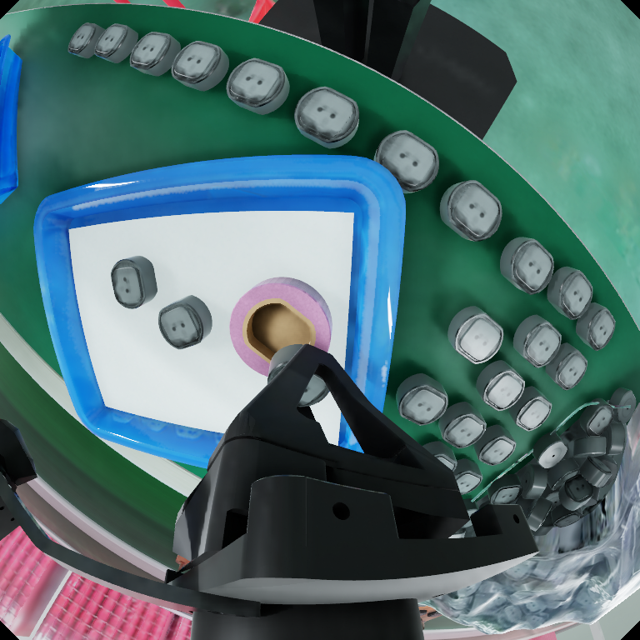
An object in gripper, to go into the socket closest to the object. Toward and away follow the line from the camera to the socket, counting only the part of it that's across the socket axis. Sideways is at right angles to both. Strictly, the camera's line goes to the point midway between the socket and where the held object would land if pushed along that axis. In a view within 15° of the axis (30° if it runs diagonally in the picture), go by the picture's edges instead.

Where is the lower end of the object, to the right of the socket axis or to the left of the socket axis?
right

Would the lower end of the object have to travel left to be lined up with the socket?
yes

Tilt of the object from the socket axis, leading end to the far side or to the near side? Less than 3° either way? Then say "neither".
near side

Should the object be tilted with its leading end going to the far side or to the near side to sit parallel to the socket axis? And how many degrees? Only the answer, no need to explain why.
7.2° to the far side

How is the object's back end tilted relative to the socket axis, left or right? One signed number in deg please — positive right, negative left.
10.3

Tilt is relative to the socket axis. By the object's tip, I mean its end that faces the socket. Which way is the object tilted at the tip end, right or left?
Left

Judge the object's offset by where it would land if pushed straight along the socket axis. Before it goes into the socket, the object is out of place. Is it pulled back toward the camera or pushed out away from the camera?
Pushed out

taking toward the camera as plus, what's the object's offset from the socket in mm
-9.1 mm

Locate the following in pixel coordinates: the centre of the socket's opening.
[278, 334]

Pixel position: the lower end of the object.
[299, 367]

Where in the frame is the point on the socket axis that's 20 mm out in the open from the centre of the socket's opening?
[267, 353]

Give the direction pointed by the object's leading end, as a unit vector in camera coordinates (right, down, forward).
[-0.03, -0.50, 0.86]

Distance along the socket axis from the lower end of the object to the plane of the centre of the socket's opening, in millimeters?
4.1 mm

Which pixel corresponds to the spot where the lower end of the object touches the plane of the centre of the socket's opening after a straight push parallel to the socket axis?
[301, 363]
